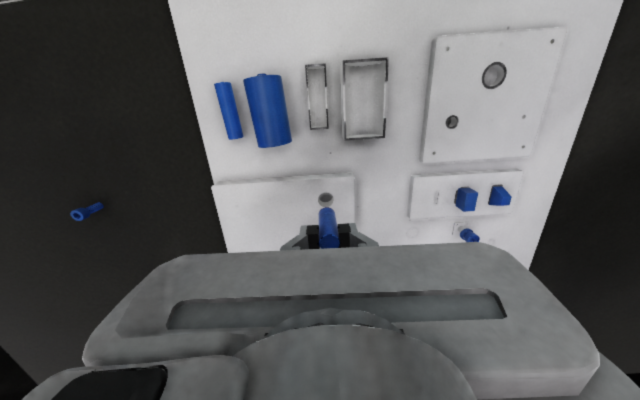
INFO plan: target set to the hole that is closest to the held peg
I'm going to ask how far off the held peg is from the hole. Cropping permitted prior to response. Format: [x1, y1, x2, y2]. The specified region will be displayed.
[260, 170, 360, 270]
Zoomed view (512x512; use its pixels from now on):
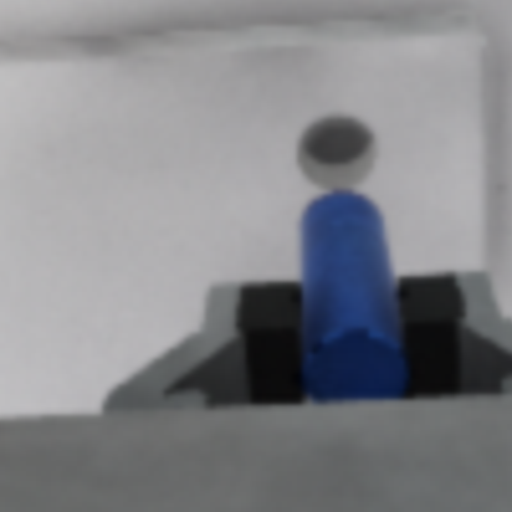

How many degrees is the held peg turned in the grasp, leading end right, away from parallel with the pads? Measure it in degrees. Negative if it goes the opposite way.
-1

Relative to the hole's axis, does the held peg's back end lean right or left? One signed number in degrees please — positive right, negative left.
0

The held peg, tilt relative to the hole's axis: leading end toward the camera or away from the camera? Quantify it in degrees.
Away, 1°

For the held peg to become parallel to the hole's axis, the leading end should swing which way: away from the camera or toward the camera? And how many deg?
Toward, 1°

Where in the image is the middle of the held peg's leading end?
(341, 227)

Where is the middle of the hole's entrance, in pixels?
(336, 153)

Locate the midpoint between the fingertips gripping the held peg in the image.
(350, 311)

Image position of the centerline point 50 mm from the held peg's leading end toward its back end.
(355, 374)

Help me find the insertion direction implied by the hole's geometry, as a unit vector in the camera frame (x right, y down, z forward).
[-0.01, -0.38, 0.92]

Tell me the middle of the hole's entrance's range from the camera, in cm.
24.8 cm

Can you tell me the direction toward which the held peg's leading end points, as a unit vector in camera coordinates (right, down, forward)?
[-0.01, -0.37, 0.93]

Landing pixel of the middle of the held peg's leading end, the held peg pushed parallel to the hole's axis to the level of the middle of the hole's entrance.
(336, 162)
